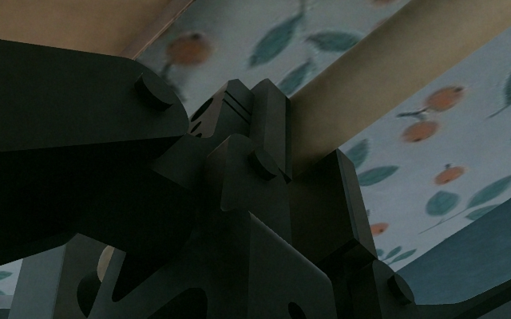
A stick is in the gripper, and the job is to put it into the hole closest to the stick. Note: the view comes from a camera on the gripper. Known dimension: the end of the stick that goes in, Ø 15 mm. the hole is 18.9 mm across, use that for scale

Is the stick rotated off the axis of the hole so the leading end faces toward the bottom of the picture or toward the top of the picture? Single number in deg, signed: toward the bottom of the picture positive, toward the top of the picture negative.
-1
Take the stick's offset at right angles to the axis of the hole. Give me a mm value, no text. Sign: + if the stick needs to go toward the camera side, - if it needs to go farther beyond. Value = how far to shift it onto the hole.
-3.3
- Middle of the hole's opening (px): [104, 298]
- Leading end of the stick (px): [112, 273]
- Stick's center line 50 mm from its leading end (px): [227, 185]
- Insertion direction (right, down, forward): [-0.69, 0.55, 0.47]
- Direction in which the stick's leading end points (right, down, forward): [-0.70, 0.54, 0.47]
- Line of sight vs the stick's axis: 42°
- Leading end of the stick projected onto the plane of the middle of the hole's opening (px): [88, 292]
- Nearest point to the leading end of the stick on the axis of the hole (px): [128, 280]
